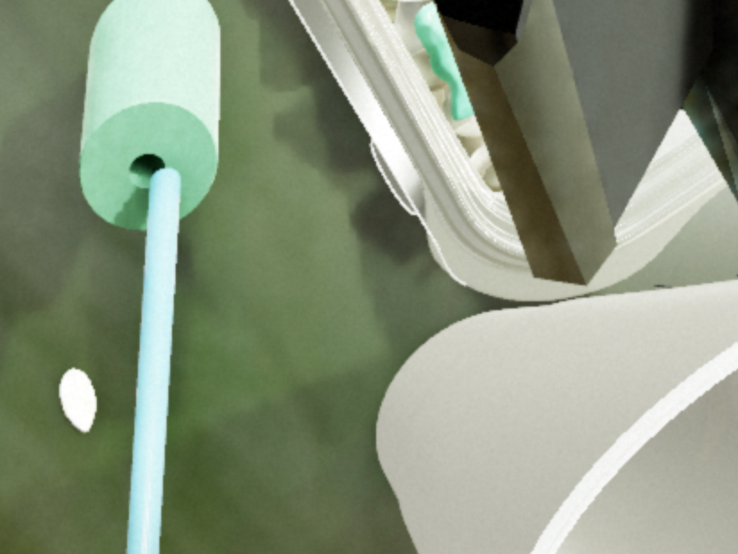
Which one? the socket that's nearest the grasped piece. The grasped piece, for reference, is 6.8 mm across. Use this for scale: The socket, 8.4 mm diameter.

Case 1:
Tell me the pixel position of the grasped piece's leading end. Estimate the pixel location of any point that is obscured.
(165, 176)
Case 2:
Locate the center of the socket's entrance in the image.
(147, 171)
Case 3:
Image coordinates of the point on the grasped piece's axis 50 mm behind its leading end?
(152, 386)
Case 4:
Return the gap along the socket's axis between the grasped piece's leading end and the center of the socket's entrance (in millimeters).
2 mm
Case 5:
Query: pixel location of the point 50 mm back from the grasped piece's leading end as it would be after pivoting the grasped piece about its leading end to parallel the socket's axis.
(157, 356)
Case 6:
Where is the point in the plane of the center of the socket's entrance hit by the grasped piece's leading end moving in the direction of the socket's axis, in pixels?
(165, 170)
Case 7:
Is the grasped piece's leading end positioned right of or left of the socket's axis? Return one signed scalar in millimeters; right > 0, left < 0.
4
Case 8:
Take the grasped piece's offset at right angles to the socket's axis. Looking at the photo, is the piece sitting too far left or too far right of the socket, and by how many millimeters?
Too far right, 4 mm
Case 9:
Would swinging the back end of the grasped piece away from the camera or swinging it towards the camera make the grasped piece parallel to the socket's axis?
towards
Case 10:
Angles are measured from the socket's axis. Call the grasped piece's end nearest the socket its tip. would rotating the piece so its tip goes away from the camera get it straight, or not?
yes
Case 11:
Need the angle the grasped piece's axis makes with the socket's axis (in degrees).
11.9°
